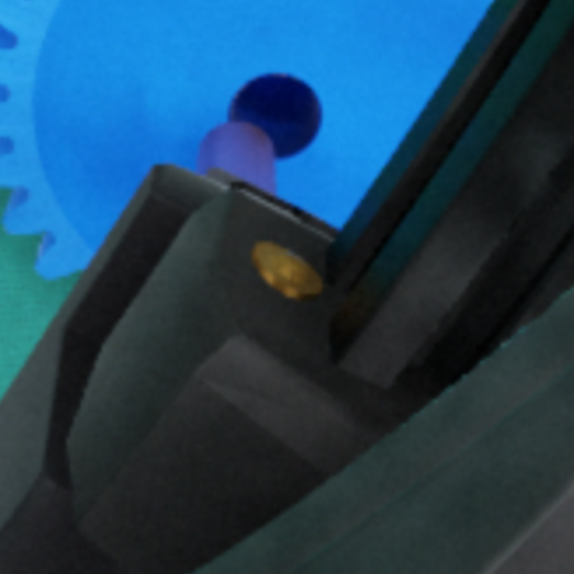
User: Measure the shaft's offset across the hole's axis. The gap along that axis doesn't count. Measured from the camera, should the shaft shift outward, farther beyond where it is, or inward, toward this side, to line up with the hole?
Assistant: Inward
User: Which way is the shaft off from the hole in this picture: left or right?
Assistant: left
